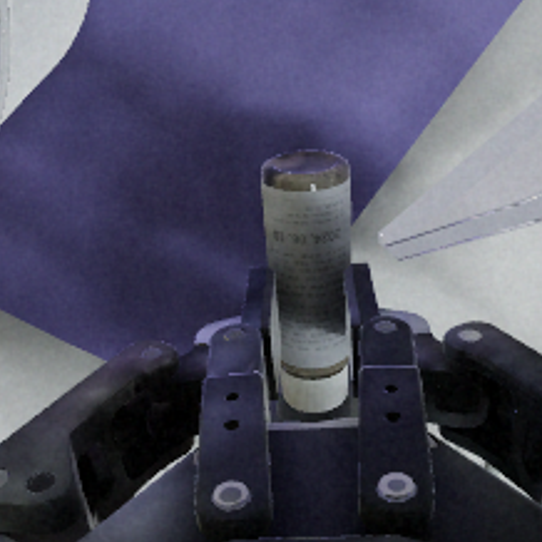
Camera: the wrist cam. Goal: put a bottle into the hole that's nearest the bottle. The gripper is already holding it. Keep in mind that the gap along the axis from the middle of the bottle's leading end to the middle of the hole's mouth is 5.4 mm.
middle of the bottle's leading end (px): [315, 393]
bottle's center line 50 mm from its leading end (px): [309, 254]
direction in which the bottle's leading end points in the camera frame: [0.05, 0.83, 0.56]
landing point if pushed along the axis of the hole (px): [315, 404]
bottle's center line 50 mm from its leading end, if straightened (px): [310, 265]
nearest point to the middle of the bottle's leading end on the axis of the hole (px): [313, 394]
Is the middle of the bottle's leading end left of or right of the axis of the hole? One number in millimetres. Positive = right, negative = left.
0
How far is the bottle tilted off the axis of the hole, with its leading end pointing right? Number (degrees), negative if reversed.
0
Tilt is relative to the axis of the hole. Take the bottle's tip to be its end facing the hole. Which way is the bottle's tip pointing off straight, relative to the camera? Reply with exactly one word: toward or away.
toward
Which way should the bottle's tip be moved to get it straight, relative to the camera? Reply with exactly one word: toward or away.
away
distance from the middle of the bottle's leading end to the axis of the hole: 1 mm
